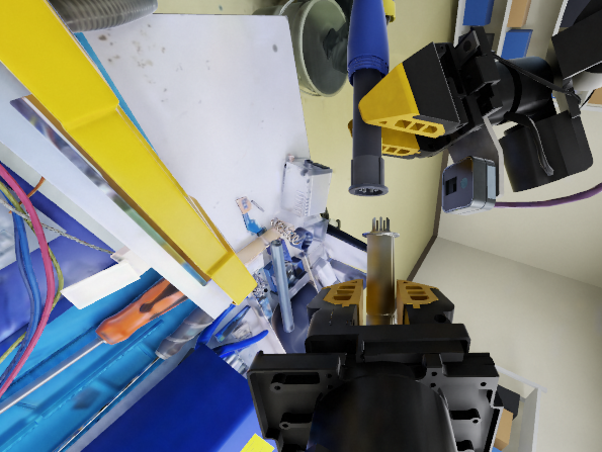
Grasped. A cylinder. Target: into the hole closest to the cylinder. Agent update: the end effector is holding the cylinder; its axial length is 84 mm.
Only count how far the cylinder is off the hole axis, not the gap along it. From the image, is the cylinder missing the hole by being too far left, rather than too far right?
No
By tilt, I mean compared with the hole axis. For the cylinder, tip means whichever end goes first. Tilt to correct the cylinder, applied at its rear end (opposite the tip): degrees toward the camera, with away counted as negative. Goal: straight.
-4°
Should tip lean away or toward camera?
toward
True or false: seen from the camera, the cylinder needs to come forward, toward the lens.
True
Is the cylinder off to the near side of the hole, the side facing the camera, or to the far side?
far
